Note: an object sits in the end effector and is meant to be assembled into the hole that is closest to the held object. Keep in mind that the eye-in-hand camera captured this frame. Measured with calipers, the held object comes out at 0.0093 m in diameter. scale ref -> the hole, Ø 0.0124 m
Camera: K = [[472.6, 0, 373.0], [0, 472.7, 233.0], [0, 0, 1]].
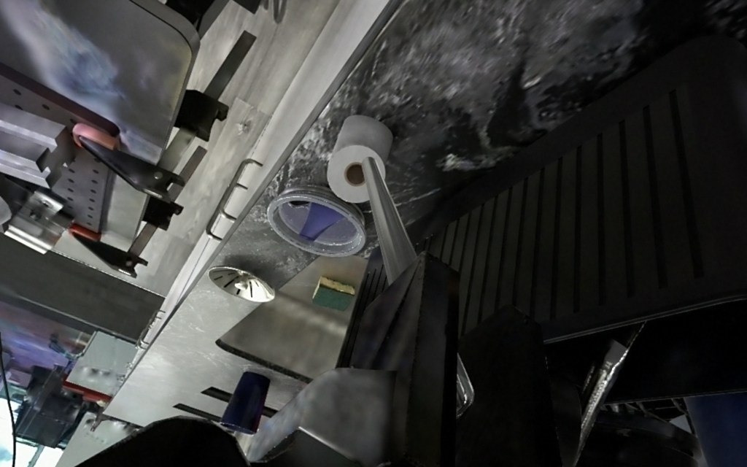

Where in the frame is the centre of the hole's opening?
[356, 174]
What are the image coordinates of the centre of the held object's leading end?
[369, 164]
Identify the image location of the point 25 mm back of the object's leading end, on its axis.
[371, 172]
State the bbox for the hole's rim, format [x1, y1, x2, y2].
[346, 164, 366, 184]
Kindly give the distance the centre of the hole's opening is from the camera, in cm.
29.3 cm
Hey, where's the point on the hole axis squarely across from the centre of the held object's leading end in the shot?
[357, 176]
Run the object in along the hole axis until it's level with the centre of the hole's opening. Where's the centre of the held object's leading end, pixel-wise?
[368, 162]
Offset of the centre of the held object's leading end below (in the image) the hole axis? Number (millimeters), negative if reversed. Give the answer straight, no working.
-7.2
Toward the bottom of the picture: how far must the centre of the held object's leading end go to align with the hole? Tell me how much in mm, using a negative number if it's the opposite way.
7.2
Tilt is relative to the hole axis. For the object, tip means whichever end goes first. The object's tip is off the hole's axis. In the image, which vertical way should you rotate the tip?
Down
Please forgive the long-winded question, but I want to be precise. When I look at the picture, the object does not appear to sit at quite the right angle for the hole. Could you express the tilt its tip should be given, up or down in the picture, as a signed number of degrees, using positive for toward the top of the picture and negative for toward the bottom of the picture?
-2°
